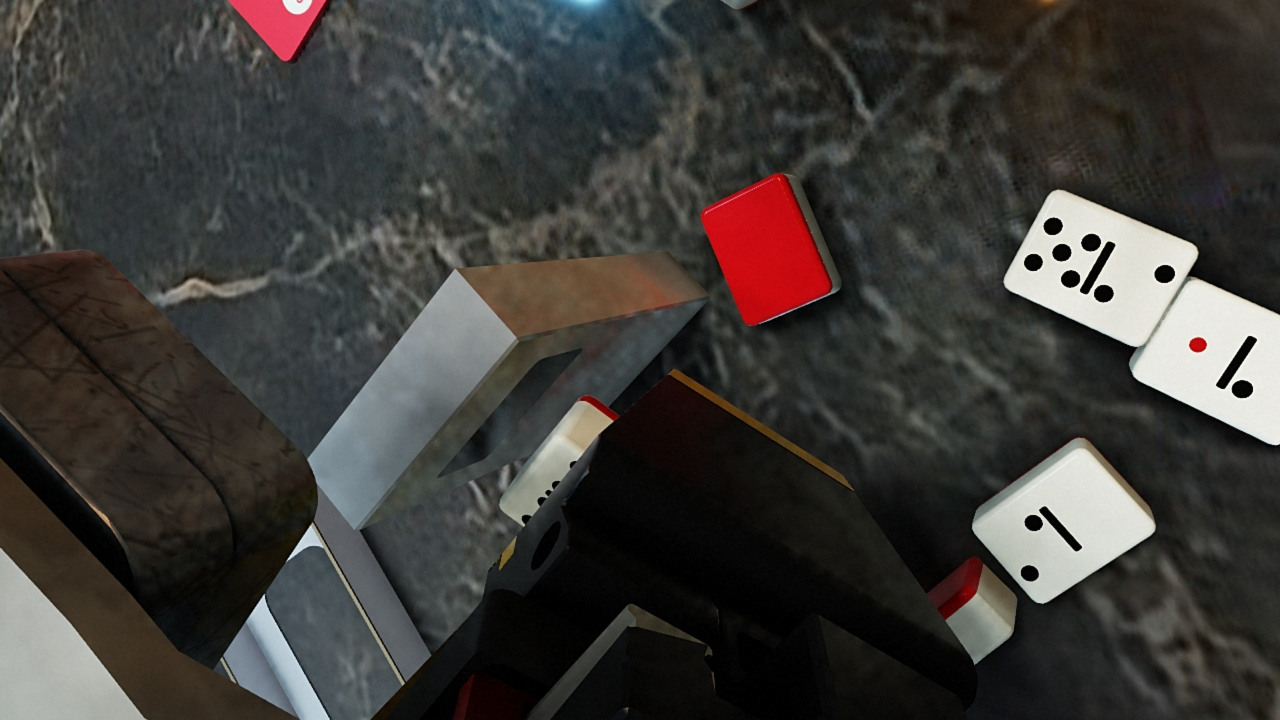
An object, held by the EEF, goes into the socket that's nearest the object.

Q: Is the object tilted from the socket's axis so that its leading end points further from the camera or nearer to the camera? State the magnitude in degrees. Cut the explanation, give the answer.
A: Nearer, 14°
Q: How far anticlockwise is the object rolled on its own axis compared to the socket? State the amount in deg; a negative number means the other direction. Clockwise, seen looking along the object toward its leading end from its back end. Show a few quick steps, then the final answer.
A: Across its leading end, its midline runs from [522, 473] to [554, 427]
Matched to the socket, that would run from [528, 465] to [547, 434]
So it's rolled about 21° anticlockwise
Final answer: 21
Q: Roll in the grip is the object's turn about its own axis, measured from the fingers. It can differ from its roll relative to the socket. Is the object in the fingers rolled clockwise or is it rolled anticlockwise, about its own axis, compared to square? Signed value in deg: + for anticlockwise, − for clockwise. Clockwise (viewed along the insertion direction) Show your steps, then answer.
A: Across its leading end, its midline runs from [522, 473] to [554, 427]
Square in the fingers, that would run from [528, 465] to [547, 434]
So it's rolled about 21° anticlockwise
Final answer: 21
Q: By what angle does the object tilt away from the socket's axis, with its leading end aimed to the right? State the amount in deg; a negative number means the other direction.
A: -13
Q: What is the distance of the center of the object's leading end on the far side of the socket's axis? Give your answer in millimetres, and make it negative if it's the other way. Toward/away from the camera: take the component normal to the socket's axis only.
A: 0.0
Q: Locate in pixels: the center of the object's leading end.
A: [538, 449]
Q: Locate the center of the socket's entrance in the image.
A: [510, 413]
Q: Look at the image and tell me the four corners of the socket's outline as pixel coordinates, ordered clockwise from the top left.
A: [538, 359], [585, 347], [486, 458], [433, 480]
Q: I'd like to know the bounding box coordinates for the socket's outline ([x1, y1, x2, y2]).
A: [433, 347, 585, 480]
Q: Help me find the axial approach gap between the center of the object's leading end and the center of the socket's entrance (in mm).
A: 9.0 mm
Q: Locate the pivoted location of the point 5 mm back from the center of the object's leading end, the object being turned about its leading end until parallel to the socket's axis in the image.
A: [555, 469]
